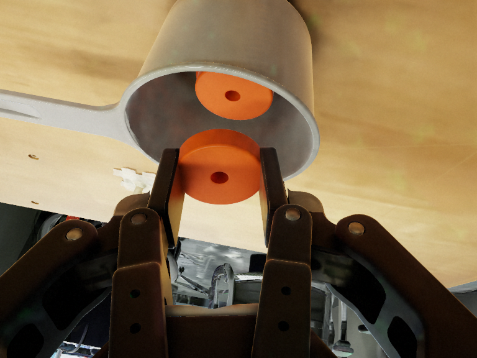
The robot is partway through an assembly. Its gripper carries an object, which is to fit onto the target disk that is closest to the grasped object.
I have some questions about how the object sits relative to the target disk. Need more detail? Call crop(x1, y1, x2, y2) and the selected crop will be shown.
crop(130, 10, 350, 230)
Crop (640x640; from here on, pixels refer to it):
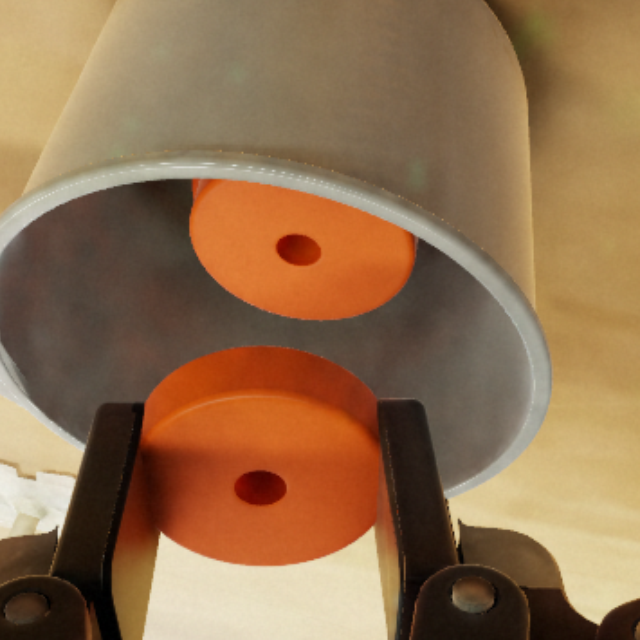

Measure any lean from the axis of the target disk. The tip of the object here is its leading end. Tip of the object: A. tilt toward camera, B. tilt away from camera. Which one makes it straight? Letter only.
A

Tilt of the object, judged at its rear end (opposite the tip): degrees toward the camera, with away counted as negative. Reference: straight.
14°

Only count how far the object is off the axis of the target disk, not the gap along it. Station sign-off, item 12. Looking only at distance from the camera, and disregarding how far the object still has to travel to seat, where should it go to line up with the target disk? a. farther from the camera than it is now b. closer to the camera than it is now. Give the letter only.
b

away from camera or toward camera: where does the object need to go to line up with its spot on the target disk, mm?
toward camera, 2.5 mm

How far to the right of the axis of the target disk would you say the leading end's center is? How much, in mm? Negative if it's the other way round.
0.0

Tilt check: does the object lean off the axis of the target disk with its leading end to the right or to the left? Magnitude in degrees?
7° left

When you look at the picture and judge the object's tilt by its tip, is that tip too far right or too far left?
The tip is too far left.

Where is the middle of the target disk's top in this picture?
[301, 250]

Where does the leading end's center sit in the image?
[264, 439]

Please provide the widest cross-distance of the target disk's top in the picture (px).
231

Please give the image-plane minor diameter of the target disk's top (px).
156

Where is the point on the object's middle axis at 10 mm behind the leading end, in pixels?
[262, 489]

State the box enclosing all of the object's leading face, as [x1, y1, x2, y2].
[137, 342, 388, 519]

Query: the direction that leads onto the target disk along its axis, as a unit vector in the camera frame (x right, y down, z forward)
[0.14, -0.87, 0.47]

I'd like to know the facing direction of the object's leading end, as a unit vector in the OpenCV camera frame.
[-0.02, -0.75, 0.66]

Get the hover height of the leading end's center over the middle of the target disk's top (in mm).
34.5

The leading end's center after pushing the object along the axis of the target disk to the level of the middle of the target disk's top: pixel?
[298, 260]

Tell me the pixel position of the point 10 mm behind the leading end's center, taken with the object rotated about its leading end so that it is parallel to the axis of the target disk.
[252, 498]
